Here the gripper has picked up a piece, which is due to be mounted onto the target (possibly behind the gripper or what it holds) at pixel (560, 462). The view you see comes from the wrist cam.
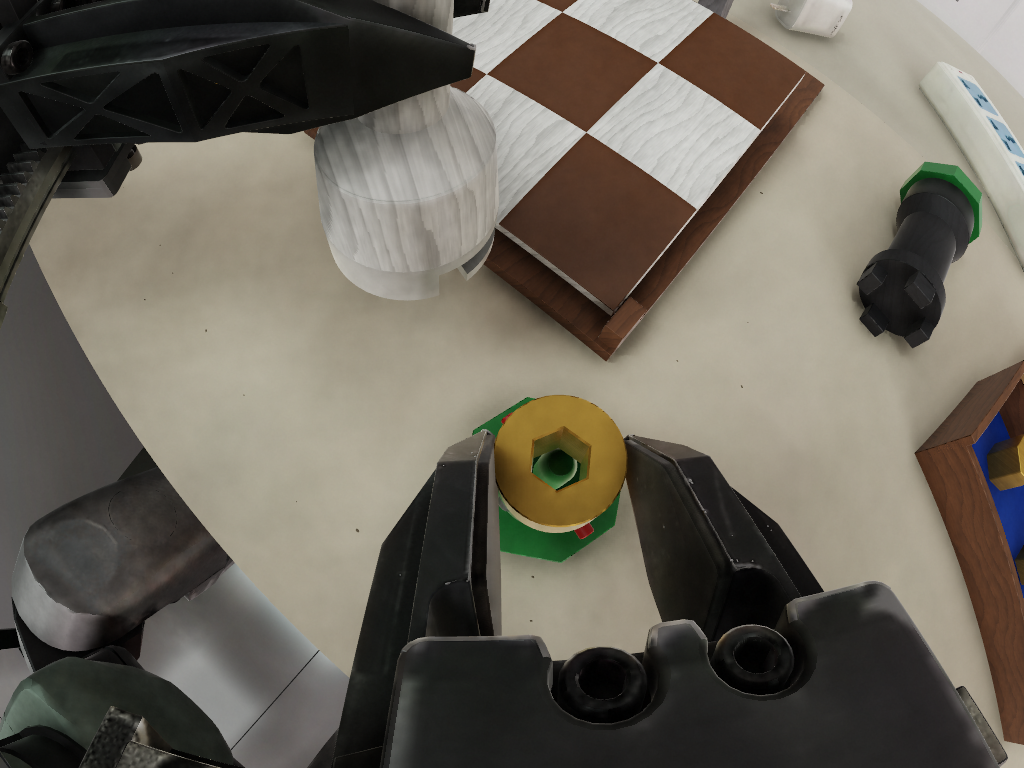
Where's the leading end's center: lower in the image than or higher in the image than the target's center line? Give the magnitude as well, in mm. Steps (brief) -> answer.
Leading end at [555, 474], target at [560, 462]
Gap along the axis ≈ 2.4 mm
Pushed straight on, it lands at [553, 476]
Its miss has a component of 13.4 px toward the bottom of the picture
Scale that way ≈ 4.34 px/mm
Offset = 13.4 / 4.34 = 3.1 mm
Final answer: lower, 3.1 mm
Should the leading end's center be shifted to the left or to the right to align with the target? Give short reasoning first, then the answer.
Leading end at [555, 474], target at [560, 462]
Gap along the axis ≈ 2.4 mm
Pushed straight on, it lands at [553, 476]
Its miss has a component of 6.7 px to the left
Scale that way ≈ 4.35 px/mm
Offset = 6.7 / 4.35 = 1.5 mm
Final answer: right
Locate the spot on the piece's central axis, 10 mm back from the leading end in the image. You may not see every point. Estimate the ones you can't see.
[558, 466]
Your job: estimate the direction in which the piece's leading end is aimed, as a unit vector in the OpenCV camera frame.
[0.03, 0.35, 0.94]
